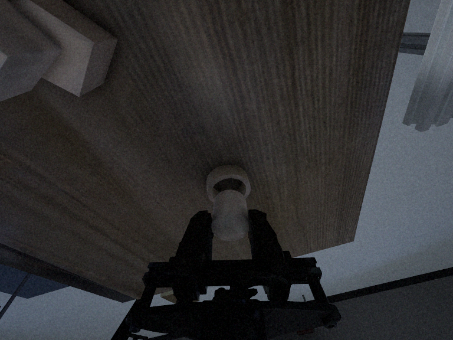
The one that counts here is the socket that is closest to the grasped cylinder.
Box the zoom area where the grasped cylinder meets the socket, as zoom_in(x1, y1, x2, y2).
zoom_in(170, 160, 270, 260)
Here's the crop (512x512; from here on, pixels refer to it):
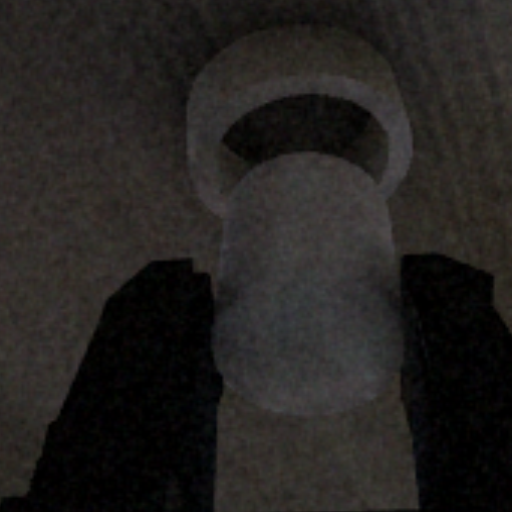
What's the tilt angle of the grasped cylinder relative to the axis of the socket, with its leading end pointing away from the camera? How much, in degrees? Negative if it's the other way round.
13
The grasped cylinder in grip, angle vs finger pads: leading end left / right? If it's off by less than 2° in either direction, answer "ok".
ok
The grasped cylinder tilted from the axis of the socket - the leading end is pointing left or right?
Right
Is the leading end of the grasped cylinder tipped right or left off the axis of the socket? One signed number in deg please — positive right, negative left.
5
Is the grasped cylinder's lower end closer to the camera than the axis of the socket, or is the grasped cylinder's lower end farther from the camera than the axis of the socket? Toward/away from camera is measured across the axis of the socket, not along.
Farther
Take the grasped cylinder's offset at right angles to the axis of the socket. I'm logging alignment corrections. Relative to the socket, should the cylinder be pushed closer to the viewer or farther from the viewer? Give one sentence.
It should be pushed closer to the viewer.
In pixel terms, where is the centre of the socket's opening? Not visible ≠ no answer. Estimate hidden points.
[302, 162]
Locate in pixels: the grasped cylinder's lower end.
[306, 221]
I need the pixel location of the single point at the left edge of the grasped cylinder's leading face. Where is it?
[225, 230]
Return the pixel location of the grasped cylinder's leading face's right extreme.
[388, 211]
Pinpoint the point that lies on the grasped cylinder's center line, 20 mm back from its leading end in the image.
[308, 300]
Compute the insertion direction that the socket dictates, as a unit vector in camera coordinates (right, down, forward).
[-0.11, -0.62, 0.78]
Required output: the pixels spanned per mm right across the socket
5.5
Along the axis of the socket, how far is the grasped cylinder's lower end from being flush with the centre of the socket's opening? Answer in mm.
10 mm
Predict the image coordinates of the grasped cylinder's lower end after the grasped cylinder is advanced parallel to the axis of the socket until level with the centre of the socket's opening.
[300, 180]
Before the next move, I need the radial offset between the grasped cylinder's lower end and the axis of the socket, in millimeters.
5
